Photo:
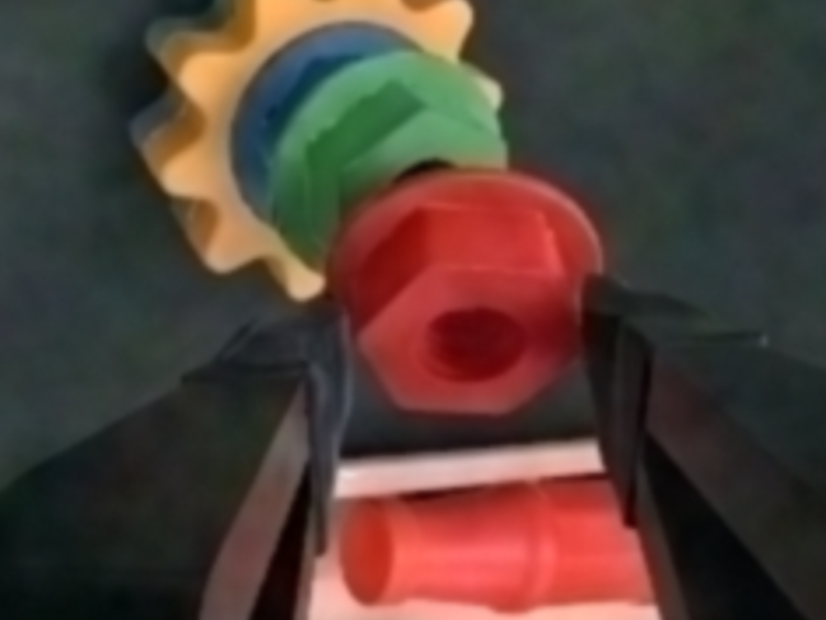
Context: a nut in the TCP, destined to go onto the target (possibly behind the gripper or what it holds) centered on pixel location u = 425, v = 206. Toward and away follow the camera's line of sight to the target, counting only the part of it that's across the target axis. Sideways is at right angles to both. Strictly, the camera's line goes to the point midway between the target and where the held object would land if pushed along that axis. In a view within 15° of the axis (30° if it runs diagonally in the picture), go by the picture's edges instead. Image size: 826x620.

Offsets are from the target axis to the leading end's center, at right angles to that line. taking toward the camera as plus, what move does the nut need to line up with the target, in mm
+4 mm
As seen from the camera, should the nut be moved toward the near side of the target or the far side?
near
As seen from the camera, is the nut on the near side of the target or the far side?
far
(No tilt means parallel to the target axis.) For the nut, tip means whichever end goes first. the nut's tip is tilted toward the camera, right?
no
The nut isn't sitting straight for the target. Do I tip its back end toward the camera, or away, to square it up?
Away
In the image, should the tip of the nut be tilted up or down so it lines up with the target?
down
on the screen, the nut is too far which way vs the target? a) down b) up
a
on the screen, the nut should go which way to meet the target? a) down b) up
b
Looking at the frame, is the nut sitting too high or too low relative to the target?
Too low
